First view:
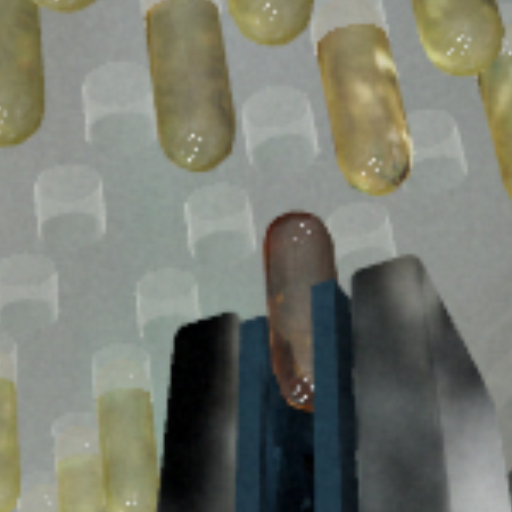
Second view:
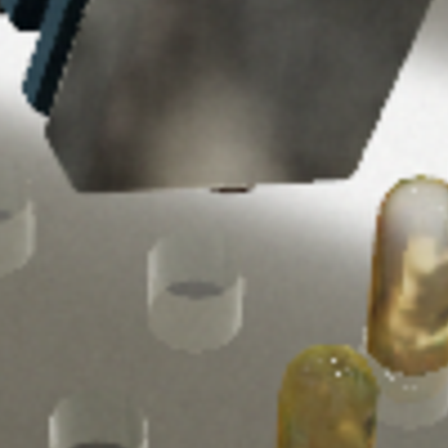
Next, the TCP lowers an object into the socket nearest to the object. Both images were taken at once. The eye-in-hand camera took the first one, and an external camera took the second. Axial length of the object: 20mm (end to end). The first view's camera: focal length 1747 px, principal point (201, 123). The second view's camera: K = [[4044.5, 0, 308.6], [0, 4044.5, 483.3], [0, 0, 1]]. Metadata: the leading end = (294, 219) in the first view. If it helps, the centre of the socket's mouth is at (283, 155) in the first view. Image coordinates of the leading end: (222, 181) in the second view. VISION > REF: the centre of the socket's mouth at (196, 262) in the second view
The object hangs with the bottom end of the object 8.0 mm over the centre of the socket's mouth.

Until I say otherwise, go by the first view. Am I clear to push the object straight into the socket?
No. Swing the object's back end 3 degrees right and 8 degrees away from the camera, pivoting on its leading end. Shift the object 1.5 mm away from the camera. Then slide it straight in.
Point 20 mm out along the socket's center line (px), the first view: (315, 348)
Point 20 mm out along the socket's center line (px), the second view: (203, 51)
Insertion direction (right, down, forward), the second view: [-0.04, 0.61, 0.79]
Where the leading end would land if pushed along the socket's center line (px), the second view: (219, 262)
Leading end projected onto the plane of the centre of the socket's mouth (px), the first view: (282, 145)
